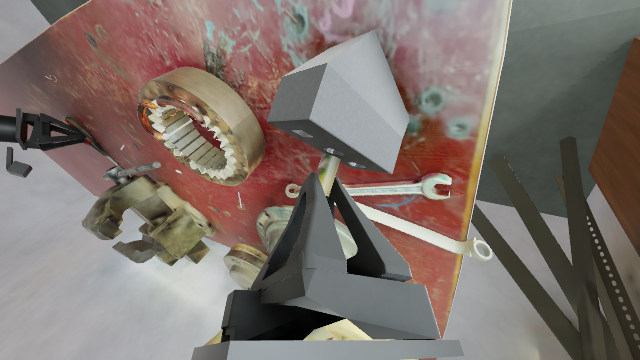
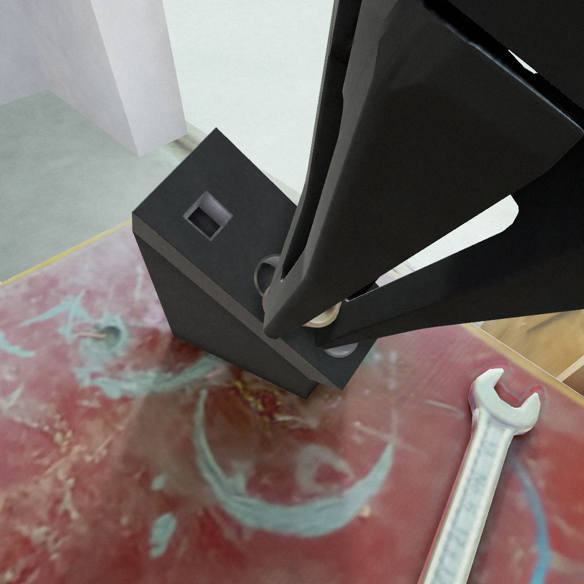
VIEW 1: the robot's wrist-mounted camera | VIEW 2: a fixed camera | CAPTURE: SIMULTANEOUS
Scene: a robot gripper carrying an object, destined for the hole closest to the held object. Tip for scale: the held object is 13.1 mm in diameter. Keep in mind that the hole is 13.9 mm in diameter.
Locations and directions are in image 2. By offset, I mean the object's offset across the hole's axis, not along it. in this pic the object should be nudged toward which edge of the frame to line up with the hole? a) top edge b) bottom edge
a
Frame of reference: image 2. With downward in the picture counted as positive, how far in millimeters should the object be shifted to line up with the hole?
-7.8 mm
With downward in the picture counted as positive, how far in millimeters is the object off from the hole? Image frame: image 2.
+7.8 mm
